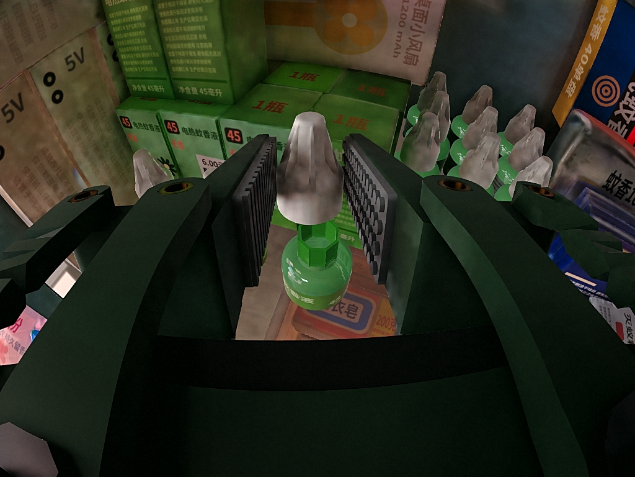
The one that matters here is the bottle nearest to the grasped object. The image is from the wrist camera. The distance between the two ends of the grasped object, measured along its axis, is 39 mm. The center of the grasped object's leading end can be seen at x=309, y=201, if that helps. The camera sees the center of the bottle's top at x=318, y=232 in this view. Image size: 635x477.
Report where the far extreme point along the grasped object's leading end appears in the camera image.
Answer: x=310, y=181
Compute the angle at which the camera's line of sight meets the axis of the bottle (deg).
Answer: 36 degrees
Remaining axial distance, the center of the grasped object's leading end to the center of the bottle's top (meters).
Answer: 0.0258 m
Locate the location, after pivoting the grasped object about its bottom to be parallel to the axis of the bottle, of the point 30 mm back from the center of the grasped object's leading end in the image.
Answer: x=310, y=144
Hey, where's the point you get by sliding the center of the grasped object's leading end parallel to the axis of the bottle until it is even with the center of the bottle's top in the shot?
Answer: x=309, y=237
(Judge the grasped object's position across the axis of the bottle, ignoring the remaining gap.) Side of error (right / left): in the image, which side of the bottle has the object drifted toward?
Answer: Left
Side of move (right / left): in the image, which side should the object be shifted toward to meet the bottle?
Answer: Right
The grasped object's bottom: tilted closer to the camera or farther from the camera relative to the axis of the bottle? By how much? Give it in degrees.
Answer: closer, 6 degrees
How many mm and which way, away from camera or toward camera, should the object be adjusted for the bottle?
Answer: 2.8 mm away from the camera.
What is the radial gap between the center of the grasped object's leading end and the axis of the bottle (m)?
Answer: 0.0051 m
